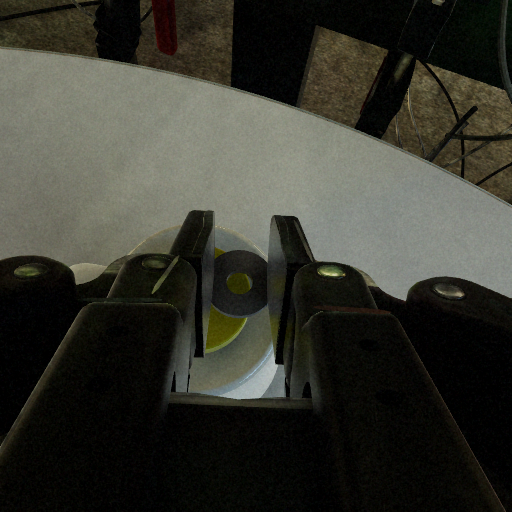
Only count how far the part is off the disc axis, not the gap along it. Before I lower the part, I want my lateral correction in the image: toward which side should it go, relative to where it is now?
The left.
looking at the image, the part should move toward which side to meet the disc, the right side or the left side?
the left side
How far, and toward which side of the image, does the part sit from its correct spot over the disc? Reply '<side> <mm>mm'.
right 13.3mm
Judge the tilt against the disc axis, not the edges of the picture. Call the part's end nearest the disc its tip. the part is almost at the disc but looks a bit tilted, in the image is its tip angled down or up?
its tip is angled down.
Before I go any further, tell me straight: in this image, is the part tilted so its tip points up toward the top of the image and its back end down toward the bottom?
No
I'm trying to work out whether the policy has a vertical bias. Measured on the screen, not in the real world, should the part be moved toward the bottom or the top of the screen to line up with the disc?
Top
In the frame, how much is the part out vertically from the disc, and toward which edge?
4.0 mm, toward the bottom edge
